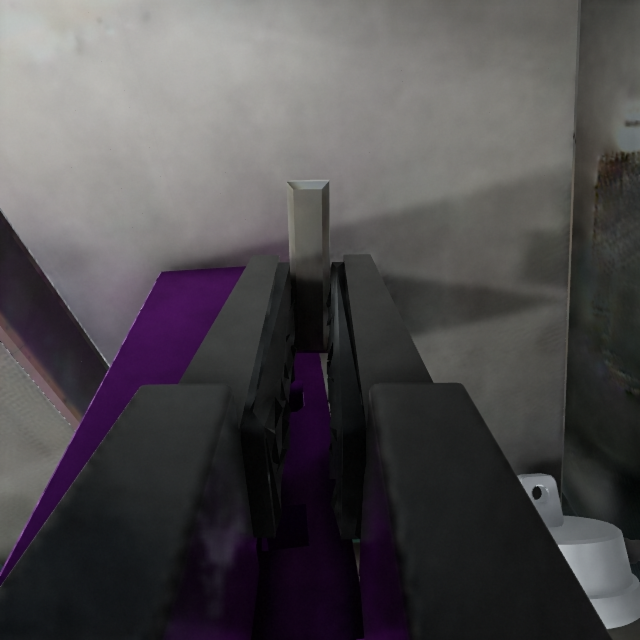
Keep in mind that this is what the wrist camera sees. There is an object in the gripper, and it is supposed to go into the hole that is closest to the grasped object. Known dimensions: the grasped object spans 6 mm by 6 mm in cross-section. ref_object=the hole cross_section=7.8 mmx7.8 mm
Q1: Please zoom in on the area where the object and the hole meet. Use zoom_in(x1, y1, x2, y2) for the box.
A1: zoom_in(200, 110, 560, 470)
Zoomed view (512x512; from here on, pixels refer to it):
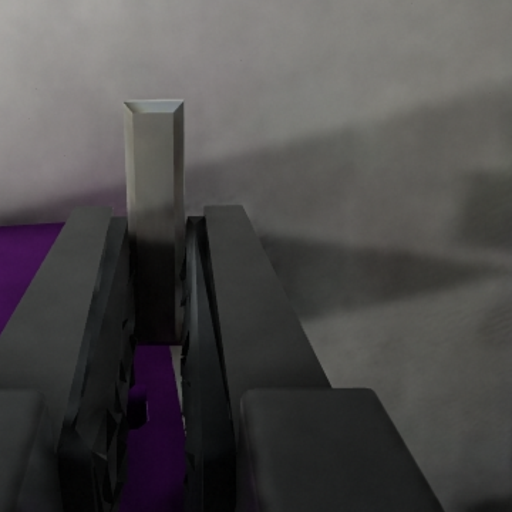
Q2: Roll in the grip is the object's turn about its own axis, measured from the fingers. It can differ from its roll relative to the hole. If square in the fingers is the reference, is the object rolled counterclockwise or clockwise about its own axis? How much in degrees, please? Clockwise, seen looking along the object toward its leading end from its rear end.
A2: Clockwise, 2°
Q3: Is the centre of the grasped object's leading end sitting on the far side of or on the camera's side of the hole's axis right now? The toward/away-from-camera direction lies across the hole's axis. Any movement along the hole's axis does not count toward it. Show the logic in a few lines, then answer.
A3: Leading end at (159, 338), hole at (114, 408)
Gap along the axis ≈ 7.0 mm
Pushed straight in, it lands at (161, 384)
Its miss has a component of 19.3 px away from the camera
Scale that way ≈ 5.38 px/mm
Offset = 19.3 / 5.38 = 3.6 mm
=> Far side
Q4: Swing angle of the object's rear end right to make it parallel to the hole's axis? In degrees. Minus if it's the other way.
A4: -2
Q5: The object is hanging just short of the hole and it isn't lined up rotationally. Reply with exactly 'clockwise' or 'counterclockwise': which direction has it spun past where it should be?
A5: clockwise
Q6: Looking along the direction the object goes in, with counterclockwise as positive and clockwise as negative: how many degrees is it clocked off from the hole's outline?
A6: -8°
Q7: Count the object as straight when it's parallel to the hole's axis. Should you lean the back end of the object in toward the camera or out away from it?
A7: toward
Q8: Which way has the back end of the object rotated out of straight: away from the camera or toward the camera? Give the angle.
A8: Away from the camera, 10°
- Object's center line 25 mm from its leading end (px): (154, 117)
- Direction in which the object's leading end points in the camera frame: [0.01, 0.93, 0.35]
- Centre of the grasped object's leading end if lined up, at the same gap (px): (109, 360)
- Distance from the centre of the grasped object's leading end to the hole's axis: 6.9 mm
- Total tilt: 10°
